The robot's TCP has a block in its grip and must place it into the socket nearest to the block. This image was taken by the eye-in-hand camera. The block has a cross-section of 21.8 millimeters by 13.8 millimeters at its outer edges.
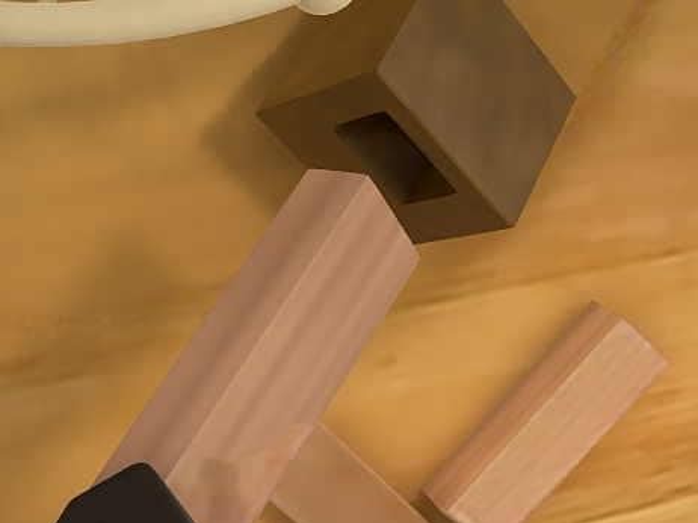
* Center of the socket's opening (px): (394, 160)
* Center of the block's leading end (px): (366, 212)
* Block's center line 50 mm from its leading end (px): (208, 451)
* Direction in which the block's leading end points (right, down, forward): [0.54, -0.80, 0.28]
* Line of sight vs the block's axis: 64°
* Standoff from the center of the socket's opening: 22.9 mm
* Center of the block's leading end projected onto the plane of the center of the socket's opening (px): (419, 115)
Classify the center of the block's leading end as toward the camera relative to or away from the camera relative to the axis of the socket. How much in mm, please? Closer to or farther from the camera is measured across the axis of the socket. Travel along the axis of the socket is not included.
Toward, 15.9 mm
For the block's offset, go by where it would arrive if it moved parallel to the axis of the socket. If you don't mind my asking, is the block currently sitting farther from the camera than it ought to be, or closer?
closer
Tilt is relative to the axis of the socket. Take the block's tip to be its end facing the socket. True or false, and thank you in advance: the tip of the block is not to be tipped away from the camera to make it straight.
False
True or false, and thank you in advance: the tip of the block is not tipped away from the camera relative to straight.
True
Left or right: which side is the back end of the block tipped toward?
Left
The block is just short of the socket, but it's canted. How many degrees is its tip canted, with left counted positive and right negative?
-4°
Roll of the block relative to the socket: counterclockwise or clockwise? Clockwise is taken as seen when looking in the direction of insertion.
Clockwise
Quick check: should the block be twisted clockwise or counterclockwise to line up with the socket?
counterclockwise
